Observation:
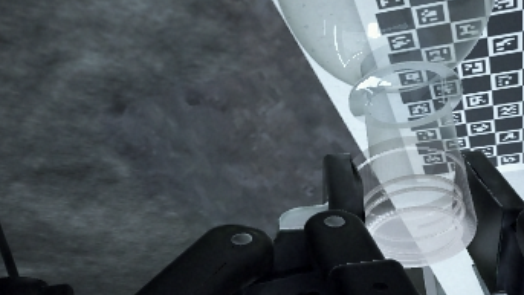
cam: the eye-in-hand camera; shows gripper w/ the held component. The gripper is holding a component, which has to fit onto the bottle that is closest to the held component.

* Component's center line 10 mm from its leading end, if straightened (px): (410, 210)
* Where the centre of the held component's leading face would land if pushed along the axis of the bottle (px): (395, 110)
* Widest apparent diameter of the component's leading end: 120 px
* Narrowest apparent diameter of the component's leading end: 71 px
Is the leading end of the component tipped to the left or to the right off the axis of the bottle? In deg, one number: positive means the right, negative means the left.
-1
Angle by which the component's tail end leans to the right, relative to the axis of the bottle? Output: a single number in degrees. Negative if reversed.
1
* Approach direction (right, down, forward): [-0.06, -0.87, 0.49]
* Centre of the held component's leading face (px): (405, 174)
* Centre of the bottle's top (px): (406, 104)
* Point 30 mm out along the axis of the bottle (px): (422, 205)
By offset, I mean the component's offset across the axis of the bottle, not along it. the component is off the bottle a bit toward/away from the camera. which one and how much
away, 2.2 mm
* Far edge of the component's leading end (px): (410, 207)
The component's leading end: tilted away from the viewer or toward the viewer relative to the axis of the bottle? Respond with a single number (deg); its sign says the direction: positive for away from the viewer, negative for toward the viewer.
11
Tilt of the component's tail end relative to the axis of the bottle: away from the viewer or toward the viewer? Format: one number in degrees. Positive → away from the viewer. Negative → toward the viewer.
-11
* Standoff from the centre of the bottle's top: 19.9 mm
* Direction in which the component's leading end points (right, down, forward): [-0.04, -0.76, 0.65]
